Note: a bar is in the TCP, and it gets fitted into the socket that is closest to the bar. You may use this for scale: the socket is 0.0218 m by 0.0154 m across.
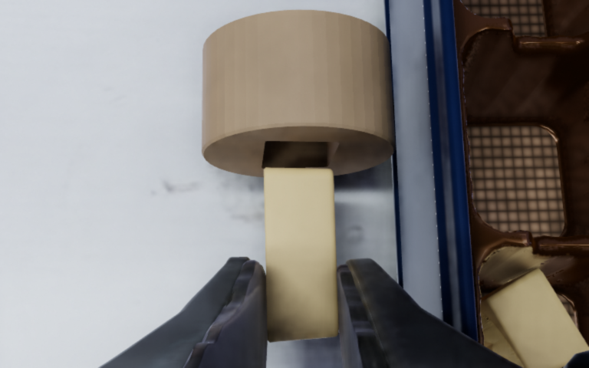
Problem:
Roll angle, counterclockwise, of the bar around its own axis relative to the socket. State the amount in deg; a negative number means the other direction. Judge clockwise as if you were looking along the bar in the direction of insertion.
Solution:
4
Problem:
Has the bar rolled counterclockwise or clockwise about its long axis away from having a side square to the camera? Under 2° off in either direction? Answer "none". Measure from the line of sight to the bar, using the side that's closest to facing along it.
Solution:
none
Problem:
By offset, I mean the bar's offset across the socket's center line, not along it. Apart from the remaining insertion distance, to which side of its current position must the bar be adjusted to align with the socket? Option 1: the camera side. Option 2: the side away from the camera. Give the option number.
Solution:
1
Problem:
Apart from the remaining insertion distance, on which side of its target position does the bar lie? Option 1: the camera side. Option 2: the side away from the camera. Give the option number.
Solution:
2
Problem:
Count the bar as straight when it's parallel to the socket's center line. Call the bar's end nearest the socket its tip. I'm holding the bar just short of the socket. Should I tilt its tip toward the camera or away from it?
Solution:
Away from the camera.
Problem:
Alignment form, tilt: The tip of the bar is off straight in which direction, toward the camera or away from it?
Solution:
The tip is off straight by 7° toward the camera.
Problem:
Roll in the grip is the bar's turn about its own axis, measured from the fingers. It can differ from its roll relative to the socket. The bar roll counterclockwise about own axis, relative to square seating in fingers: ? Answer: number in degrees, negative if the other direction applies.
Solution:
-2
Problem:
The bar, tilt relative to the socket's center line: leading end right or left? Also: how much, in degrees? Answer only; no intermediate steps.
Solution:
Left, 1°
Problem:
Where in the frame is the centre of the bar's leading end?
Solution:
(297,171)
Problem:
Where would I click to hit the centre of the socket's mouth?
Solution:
(298,155)
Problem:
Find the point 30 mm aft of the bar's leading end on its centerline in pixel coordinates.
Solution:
(302,309)
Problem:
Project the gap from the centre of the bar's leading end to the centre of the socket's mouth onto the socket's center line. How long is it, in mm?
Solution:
3.1 mm
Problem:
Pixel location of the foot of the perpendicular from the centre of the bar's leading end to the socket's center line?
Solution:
(298,169)
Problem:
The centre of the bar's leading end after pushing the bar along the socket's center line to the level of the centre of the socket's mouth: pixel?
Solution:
(297,158)
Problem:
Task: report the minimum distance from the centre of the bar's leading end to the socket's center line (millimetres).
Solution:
2.1 mm
